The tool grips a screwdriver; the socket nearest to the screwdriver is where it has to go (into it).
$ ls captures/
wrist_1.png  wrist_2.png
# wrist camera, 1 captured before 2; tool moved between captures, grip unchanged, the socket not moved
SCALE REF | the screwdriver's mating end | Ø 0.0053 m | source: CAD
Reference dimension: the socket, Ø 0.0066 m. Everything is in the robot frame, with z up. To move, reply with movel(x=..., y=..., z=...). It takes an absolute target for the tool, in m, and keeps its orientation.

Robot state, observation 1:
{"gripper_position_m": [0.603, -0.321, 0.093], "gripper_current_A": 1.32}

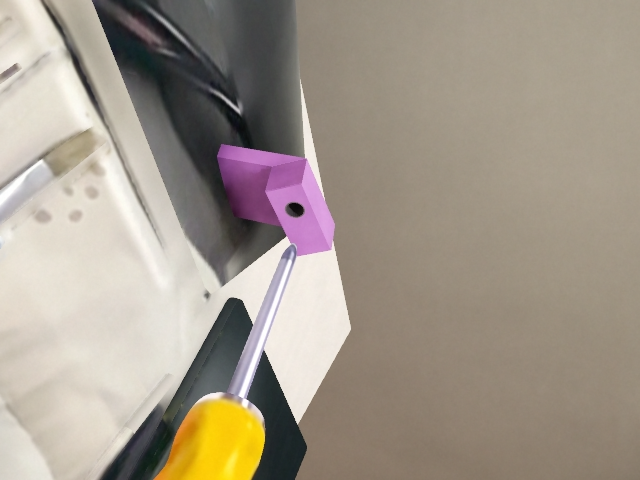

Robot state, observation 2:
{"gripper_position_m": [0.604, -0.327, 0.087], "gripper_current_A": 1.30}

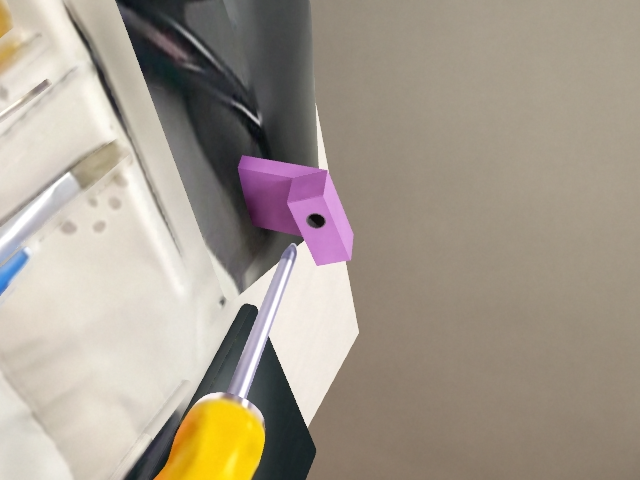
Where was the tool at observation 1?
[0.603, -0.321, 0.093]
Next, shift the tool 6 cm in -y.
movel(x=0.604, y=-0.387, z=0.087)
